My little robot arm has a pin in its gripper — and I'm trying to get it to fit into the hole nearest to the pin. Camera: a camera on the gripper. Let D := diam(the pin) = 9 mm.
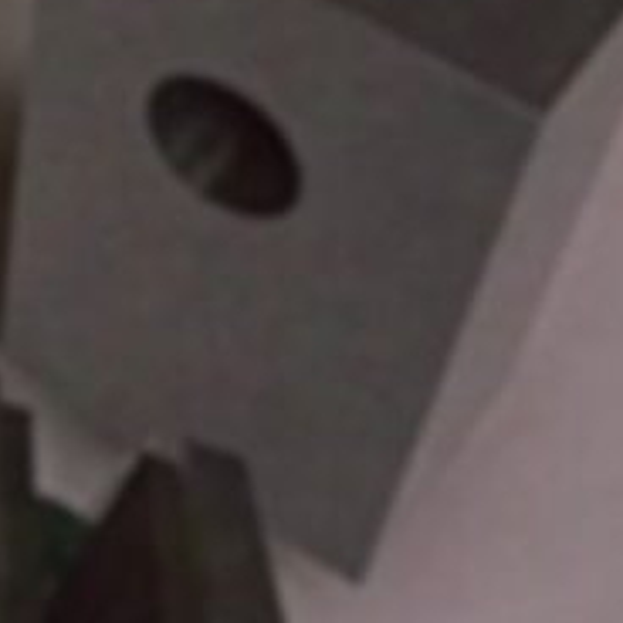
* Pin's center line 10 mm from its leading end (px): (64, 549)
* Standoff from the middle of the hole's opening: 0.022 m
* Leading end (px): (158, 435)
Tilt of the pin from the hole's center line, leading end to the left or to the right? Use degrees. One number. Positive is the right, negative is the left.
0
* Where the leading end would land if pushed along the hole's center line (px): (344, 208)
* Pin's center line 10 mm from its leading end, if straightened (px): (65, 549)
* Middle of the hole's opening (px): (223, 147)
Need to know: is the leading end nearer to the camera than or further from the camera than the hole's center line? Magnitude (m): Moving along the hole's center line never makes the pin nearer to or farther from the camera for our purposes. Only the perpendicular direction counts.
Nearer, 0.003 m
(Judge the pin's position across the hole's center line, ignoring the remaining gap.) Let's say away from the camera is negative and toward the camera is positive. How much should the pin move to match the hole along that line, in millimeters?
-3 mm
